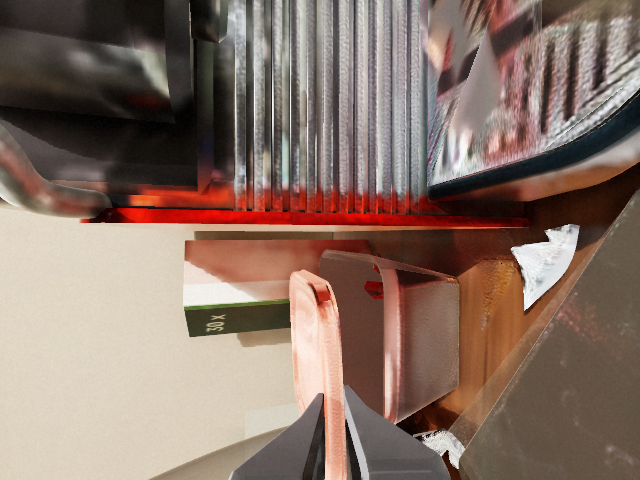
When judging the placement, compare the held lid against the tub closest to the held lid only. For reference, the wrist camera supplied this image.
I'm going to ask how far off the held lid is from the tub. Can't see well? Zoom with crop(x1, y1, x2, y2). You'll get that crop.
crop(220, 130, 570, 480)
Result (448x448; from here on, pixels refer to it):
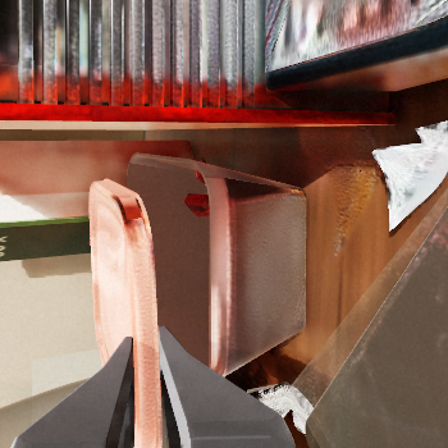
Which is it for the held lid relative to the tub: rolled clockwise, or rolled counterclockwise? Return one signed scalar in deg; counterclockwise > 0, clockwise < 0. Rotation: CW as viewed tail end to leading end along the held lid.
+1
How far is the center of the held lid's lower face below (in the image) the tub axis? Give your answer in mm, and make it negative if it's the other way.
+16.6
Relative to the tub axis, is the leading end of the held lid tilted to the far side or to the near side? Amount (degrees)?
Near side, 7°
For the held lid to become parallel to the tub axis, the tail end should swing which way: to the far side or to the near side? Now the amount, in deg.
Near side, 7°
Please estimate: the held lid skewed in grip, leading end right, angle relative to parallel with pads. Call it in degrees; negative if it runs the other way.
+75
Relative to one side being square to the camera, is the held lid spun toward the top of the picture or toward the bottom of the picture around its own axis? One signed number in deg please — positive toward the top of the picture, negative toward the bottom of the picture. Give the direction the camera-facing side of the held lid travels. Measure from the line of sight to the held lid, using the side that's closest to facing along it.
-21
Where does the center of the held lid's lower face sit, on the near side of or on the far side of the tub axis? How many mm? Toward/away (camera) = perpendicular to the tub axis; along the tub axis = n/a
Far side, 7.3 mm
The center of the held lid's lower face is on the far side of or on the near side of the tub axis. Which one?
Far side
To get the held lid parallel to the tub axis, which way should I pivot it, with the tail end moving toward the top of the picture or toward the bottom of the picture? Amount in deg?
0°
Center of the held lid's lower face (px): (125, 291)
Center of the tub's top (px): (159, 252)
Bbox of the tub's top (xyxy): [125, 150, 212, 413]
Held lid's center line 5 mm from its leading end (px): (115, 293)
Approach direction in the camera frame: [0.94, 0.00, 0.33]
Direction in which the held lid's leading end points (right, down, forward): [0.97, -0.05, 0.23]
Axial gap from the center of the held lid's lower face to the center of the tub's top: 17.5 mm
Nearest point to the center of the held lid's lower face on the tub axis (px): (126, 255)
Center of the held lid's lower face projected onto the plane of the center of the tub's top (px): (157, 287)
